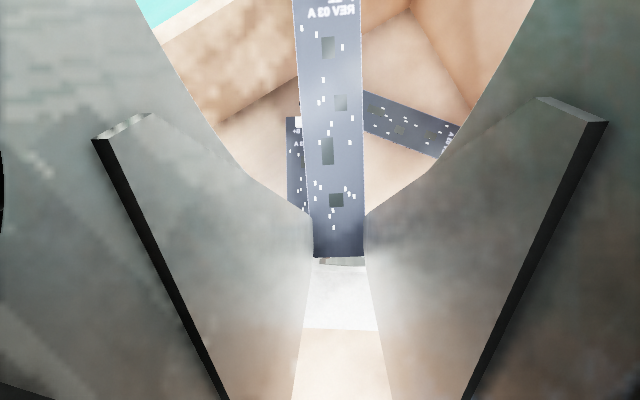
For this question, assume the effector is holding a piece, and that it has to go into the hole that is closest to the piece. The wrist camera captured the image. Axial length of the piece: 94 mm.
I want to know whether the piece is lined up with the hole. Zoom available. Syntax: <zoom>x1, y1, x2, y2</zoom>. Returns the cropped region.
<zoom>180, 30, 450, 300</zoom>
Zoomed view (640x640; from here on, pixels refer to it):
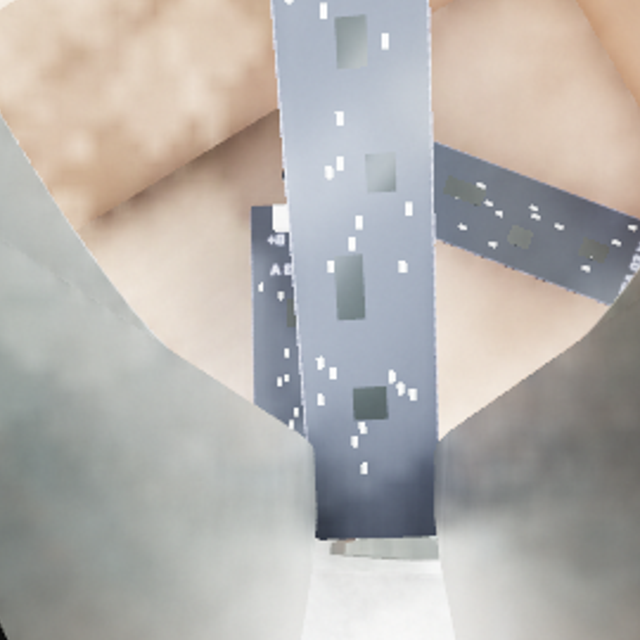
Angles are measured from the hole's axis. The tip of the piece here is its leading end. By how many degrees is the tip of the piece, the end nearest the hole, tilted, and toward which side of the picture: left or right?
4° to the right
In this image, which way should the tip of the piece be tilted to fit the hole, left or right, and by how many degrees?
Left, 4 degrees
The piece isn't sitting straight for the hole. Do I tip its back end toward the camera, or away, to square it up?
Toward
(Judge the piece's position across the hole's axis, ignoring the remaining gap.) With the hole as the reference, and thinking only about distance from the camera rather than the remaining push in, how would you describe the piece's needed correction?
Further from the camera
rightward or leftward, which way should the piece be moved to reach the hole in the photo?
rightward
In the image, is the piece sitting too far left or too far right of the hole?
Left
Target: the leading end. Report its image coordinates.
(377, 537)
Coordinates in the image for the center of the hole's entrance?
(421, 548)
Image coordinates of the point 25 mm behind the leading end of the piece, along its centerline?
(369, 382)
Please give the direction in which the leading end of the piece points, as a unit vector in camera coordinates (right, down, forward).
[0.06, 0.96, 0.29]
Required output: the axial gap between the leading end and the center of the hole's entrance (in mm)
2.7
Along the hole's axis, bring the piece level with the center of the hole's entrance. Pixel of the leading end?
(376, 552)
